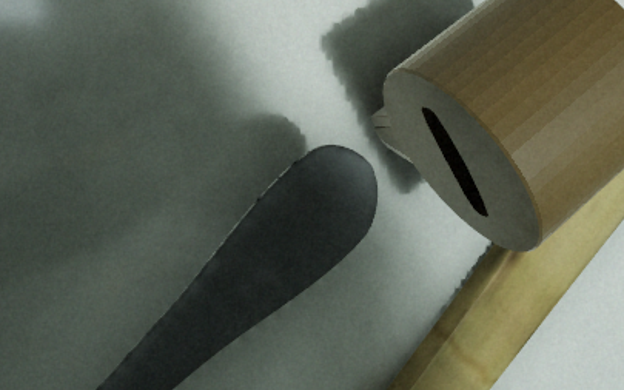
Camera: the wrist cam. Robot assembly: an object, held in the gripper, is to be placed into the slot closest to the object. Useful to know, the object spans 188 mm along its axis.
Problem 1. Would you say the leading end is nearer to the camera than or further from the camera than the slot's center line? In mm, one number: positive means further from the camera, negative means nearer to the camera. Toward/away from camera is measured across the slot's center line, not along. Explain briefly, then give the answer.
Leading end at (369, 165), slot at (456, 163)
Gap along the axis ≈ 13.6 mm
Pushed straight in, it lands at (420, 125)
Its miss has a component of 3.4 px further from the camera
Scale that way ≈ 1.75 px/mm
Offset = 3.4 / 1.75 = 1.9 mm
So: 1.9
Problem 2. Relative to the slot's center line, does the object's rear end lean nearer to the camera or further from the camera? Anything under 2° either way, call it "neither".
nearer
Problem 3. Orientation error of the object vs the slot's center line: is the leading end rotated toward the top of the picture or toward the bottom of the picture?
up
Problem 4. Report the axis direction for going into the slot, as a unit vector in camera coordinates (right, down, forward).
[0.75, -0.57, 0.33]
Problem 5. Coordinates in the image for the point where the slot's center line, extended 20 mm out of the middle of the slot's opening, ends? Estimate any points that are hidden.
(380, 226)
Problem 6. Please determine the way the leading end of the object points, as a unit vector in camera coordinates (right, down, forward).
[0.67, -0.60, 0.44]
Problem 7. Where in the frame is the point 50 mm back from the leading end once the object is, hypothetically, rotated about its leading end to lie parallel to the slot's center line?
(155, 335)
